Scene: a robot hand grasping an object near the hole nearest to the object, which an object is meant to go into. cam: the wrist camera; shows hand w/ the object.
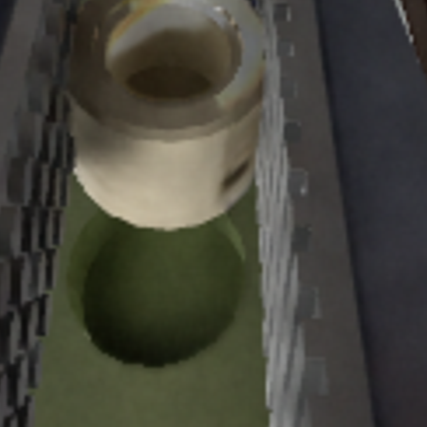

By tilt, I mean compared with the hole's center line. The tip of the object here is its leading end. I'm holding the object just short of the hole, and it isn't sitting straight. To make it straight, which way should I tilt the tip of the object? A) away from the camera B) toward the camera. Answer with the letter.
A

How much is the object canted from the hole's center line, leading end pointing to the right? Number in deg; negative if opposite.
-9

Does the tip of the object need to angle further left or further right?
Further right

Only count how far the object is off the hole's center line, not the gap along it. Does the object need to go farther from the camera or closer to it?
Closer to the camera, by 1.1 mm.

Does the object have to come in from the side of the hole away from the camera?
Yes

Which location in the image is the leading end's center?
(166,147)

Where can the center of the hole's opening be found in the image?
(155,270)

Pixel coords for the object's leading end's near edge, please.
(198,229)

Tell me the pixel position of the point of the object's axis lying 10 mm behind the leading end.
(167,89)

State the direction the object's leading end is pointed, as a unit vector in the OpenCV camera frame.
[-0.03, 0.68, 0.74]

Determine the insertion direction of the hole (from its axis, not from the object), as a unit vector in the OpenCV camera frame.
[0.10, 0.58, 0.81]

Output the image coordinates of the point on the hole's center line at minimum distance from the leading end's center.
(116,176)

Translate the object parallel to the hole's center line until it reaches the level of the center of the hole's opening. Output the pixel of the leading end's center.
(194,246)

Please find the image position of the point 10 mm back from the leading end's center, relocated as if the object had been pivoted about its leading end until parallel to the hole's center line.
(153,100)
